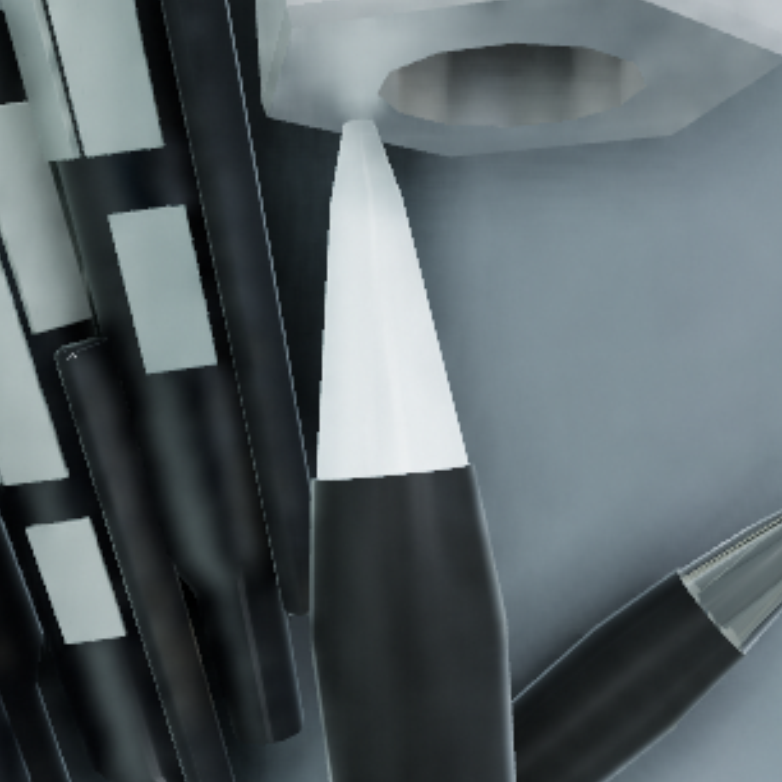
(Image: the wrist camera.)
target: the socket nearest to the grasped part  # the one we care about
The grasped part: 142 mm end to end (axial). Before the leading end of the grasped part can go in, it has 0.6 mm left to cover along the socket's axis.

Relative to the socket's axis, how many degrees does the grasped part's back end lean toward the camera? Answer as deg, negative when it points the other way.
-2

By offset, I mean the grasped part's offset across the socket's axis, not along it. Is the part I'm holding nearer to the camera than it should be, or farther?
It's farther than it should be.

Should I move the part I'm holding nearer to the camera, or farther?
I should move it nearer.

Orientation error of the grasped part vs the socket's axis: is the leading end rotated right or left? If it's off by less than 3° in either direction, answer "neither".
left

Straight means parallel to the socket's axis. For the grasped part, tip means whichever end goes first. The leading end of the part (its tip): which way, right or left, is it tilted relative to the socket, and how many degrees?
Left, 4°

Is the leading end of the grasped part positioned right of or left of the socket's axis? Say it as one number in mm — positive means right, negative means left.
-6.9

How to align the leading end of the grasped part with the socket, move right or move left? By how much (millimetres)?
right, 6.9 mm

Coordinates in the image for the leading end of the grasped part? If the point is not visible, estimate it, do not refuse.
x=358, y=123

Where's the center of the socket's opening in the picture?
x=510, y=89

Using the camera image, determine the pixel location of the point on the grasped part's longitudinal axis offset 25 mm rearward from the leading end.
x=410, y=663

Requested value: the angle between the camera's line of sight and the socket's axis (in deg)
76°

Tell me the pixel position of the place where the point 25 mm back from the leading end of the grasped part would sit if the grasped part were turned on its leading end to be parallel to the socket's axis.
x=378, y=667

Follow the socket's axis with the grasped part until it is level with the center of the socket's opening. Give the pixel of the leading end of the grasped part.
x=358, y=107
